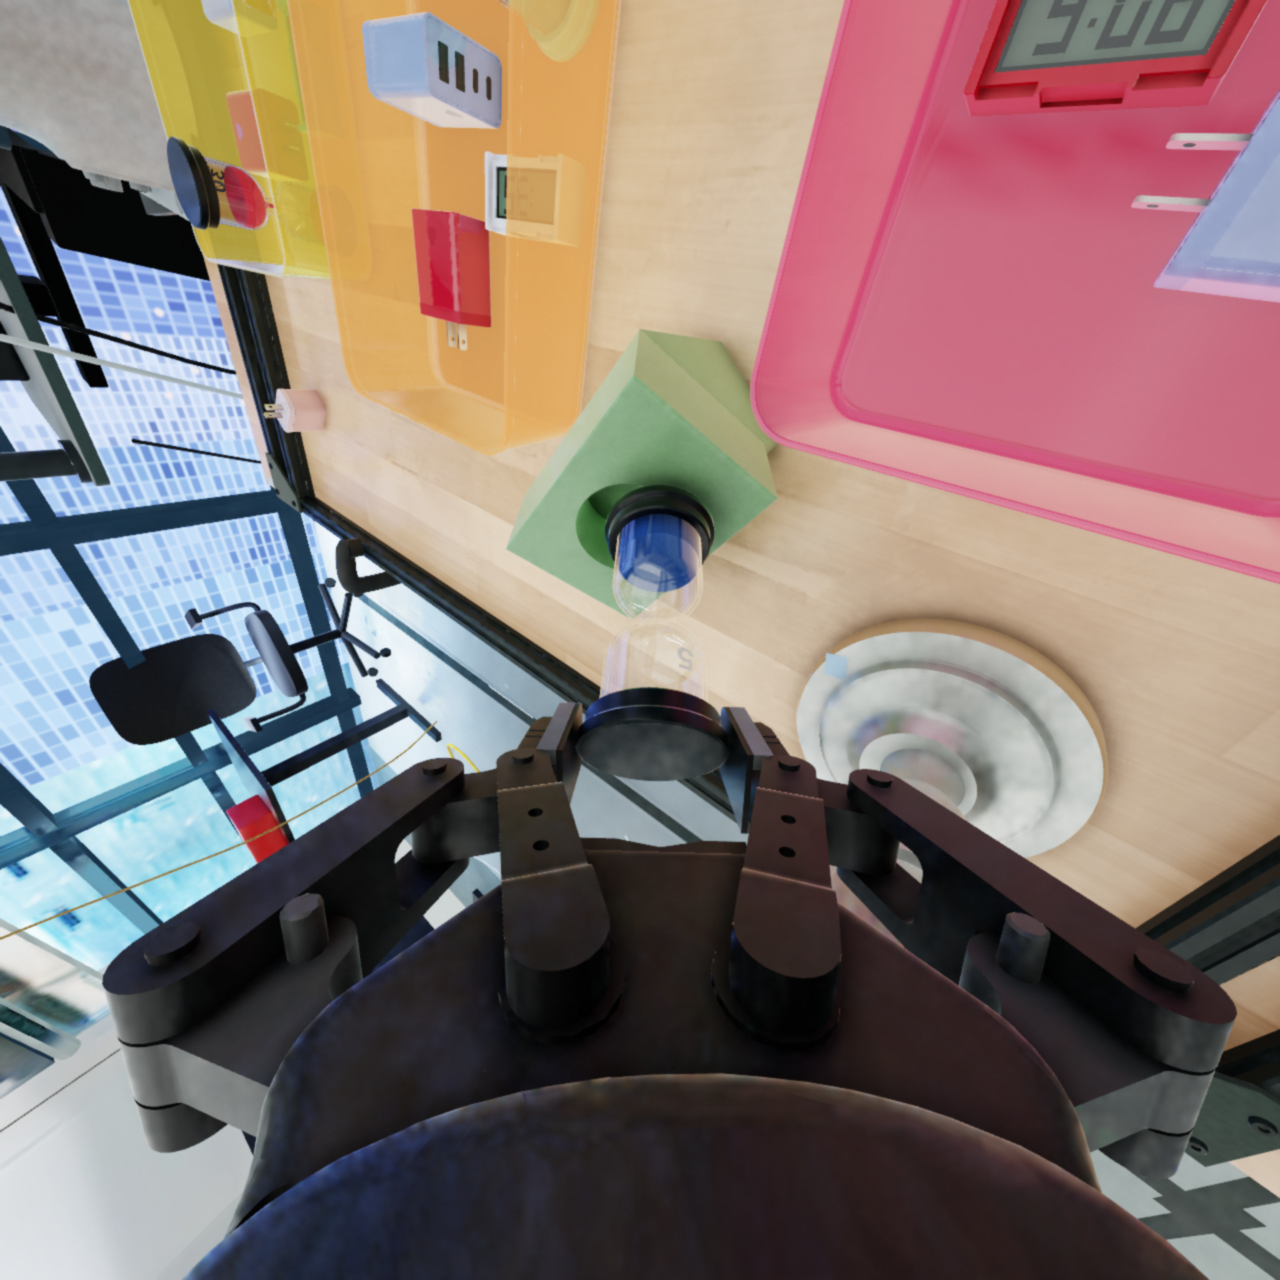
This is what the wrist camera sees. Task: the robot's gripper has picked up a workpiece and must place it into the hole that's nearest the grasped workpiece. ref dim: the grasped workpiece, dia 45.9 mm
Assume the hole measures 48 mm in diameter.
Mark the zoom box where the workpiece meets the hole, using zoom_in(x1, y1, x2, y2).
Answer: zoom_in(360, 340, 860, 840)
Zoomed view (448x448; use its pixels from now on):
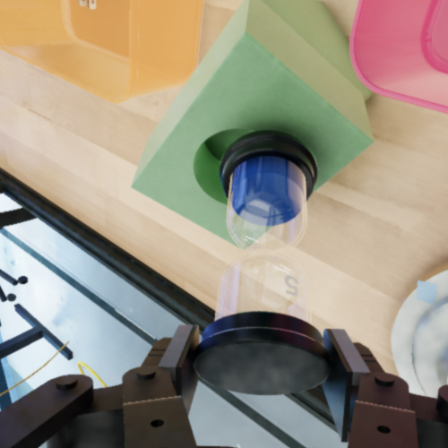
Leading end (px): (268, 169)
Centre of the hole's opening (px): (240, 171)
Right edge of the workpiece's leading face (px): (316, 173)
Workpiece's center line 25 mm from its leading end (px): (267, 207)
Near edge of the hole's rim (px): (242, 128)
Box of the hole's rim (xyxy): [193, 128, 288, 207]
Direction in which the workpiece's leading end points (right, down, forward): [0.05, -0.81, 0.59]
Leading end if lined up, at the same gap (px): (239, 181)
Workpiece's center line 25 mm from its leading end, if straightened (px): (267, 205)
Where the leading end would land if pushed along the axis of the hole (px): (268, 159)
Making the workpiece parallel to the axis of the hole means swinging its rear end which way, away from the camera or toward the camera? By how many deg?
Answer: 3.6 degrees toward
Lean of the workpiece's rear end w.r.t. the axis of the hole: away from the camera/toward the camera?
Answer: Away
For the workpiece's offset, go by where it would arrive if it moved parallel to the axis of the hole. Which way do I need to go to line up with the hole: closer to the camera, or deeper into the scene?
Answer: Deeper into the scene.
